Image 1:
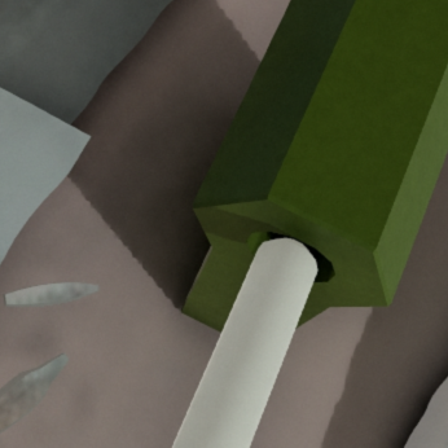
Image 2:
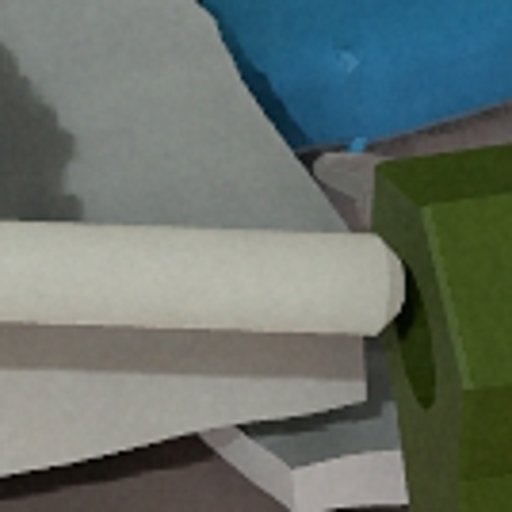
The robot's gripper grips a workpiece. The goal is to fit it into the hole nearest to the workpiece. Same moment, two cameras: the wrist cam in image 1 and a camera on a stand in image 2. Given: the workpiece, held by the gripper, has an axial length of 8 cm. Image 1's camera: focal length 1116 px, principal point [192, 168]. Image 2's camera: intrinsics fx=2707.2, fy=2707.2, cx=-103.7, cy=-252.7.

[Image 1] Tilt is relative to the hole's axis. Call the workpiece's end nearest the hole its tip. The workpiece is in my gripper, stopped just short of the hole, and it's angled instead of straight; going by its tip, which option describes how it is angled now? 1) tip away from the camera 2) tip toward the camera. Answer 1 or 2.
1
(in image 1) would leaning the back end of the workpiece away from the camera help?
yes
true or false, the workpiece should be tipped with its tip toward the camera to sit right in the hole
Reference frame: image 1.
true
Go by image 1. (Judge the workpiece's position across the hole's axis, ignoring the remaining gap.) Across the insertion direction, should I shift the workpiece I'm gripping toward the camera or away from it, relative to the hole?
I should shift it away from the camera.
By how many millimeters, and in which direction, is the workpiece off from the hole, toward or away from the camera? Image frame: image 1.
4 mm toward the camera
